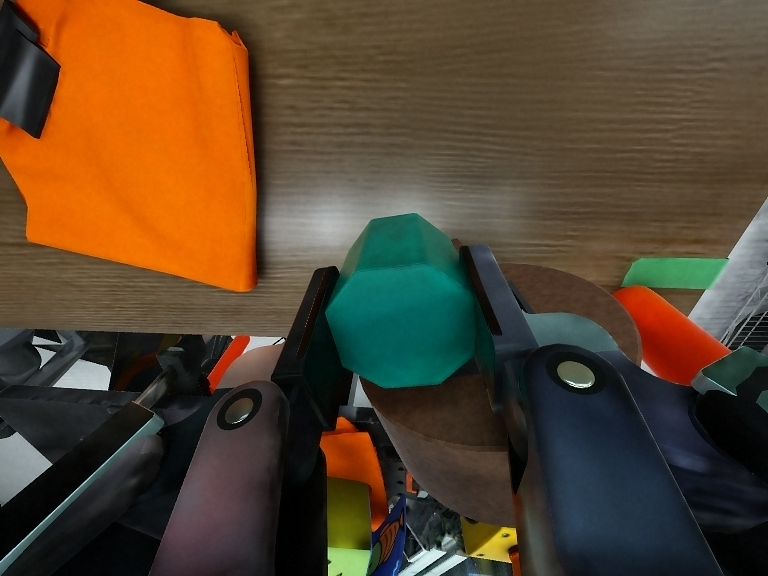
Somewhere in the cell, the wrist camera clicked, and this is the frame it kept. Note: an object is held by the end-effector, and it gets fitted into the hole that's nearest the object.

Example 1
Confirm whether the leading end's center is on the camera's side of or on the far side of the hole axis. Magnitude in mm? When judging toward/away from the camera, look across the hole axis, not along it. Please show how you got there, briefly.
Leading end at (408, 338), hole at (472, 324)
Gap along the axis ≈ 12.8 mm
Pushed straight in, it lands at (418, 364)
Its miss has a component of 26.2 px towards the camera
Scale that way ≈ 1.81 px/mm
Offset = 26.2 / 1.81 = 14.5 mm
Final answer: 14.5 mm to the camera's side

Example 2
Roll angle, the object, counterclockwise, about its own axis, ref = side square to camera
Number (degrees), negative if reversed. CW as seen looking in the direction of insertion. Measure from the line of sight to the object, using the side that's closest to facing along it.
-3

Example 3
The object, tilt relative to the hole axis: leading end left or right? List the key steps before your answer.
Leading end at (408, 338)
30 mm back along its center line: (397, 258)
If it were straight, that would be at (379, 262)
The difference has a component of 17.5 px right
At about 3.41 px/mm, that's 17.5 / 3.41 = 5.1 mm
Its tail end leans asin(5.1 / 30) = 10° that way, so its leading end points left
Final answer: left

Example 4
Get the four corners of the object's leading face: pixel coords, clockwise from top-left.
(384, 308), (429, 303), (445, 384), (378, 389)

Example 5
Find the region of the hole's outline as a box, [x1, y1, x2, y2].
[419, 283, 555, 377]

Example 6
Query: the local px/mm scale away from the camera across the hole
1.7

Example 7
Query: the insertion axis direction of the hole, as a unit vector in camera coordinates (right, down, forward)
[0.32, 0.83, 0.46]
